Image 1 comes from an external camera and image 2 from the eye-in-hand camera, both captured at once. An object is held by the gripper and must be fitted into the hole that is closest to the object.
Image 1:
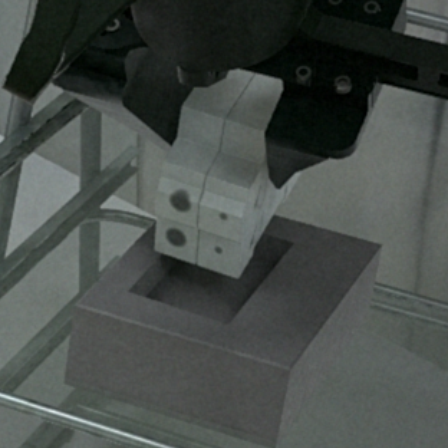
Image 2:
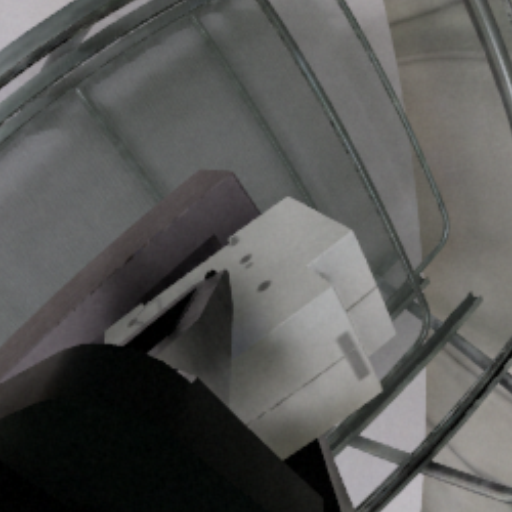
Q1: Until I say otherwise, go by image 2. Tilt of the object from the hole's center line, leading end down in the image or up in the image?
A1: up
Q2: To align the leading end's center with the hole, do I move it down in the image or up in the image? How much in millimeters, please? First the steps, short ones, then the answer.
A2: Leading end at (221, 304), hole at (160, 353)
Gap along the axis ≈ 10.8 mm
Pushed straight in, it lands at (208, 294)
Its miss has a component of 50.8 px up in the image
Scale that way ≈ 2.88 px/mm
Offset = 50.8 / 2.88 = 17.6 mm
Answer: 17.6 mm down
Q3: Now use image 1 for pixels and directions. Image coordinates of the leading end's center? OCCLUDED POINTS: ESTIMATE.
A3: (229, 210)
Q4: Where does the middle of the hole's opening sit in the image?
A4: (213, 266)
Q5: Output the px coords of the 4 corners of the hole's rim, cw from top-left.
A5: (199, 213), (296, 240), (228, 324), (125, 293)
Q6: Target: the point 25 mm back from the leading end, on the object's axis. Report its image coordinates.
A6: (234, 155)
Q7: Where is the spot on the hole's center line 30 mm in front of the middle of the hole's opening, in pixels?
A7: (226, 190)
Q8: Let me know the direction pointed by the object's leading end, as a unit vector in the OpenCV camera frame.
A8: [0.02, 0.72, 0.70]
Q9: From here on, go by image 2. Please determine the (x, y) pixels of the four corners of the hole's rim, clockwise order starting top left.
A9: (38, 392), (214, 233), (274, 315), (117, 456)
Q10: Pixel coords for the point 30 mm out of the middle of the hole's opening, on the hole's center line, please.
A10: (190, 395)
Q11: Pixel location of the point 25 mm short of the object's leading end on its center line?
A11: (239, 348)
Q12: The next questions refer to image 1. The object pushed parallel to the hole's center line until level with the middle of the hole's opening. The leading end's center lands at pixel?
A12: (224, 237)
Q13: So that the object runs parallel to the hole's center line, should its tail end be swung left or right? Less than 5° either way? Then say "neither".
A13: neither
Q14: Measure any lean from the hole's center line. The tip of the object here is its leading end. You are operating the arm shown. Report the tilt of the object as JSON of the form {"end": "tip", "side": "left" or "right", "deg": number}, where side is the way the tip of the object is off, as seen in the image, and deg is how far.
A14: {"end": "tip", "side": "right", "deg": 4}
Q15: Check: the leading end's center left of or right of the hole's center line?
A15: right
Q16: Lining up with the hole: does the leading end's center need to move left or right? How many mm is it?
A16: 2.4 mm left
